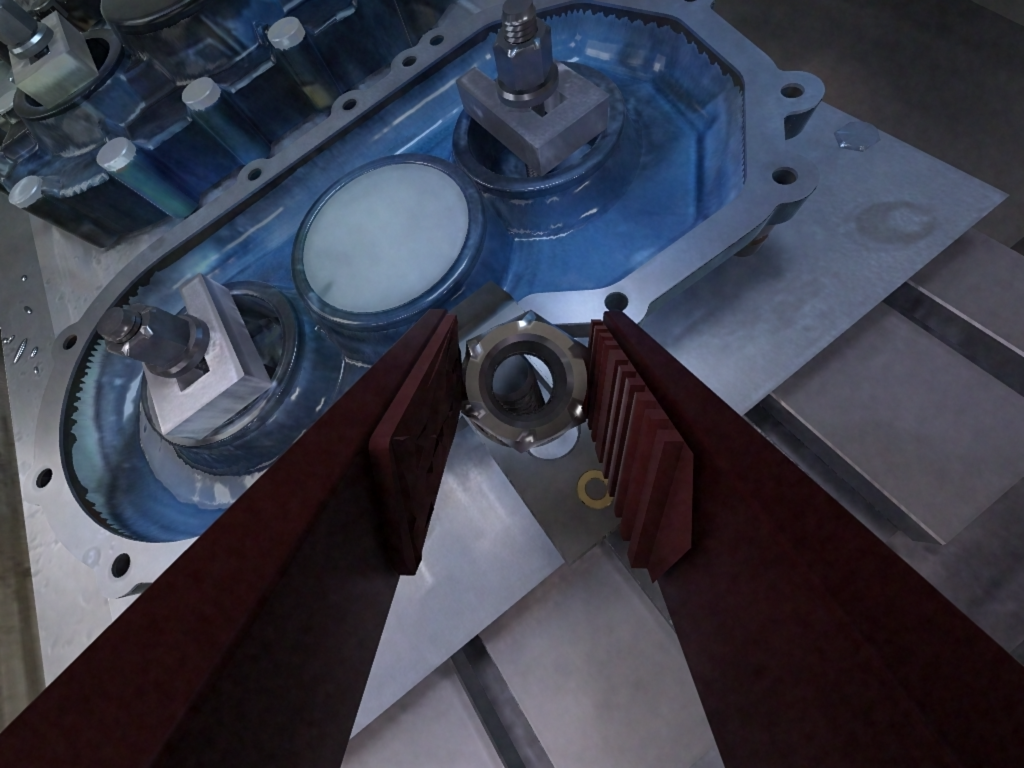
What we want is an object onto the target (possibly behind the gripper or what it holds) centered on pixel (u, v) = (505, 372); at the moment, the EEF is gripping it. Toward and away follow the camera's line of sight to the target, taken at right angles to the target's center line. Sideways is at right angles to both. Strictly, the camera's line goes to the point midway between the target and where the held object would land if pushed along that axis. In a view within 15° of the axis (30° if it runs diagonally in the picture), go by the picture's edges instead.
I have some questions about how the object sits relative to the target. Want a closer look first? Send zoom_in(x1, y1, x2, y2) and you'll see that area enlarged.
zoom_in(430, 310, 610, 490)
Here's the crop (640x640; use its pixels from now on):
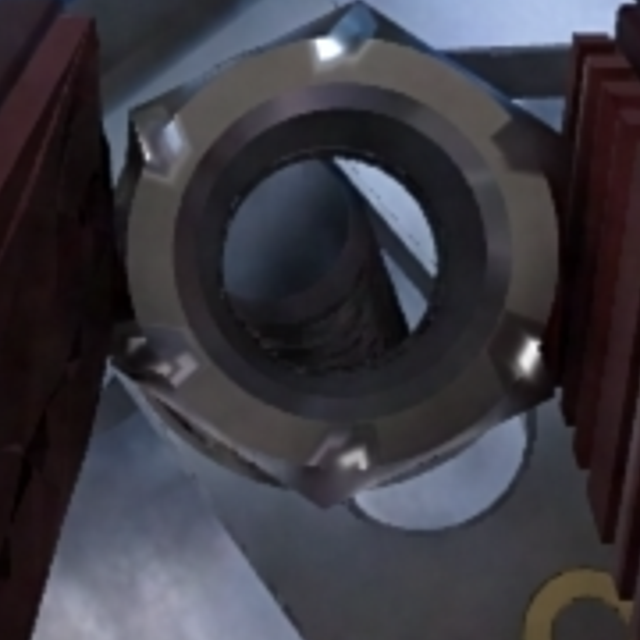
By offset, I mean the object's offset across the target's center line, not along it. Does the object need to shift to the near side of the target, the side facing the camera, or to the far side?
far
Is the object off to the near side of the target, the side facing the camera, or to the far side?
near
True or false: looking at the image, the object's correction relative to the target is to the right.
False
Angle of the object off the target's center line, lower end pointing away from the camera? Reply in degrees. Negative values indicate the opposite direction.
19
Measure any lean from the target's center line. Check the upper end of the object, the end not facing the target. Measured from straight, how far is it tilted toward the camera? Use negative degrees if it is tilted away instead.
19°
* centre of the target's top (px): (269, 223)
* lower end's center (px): (329, 264)
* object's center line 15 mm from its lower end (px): (336, 257)
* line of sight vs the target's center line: 23 degrees
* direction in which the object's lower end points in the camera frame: [0.00, 0.03, 1.00]
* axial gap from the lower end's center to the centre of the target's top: 5.6 mm
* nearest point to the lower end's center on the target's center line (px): (254, 198)
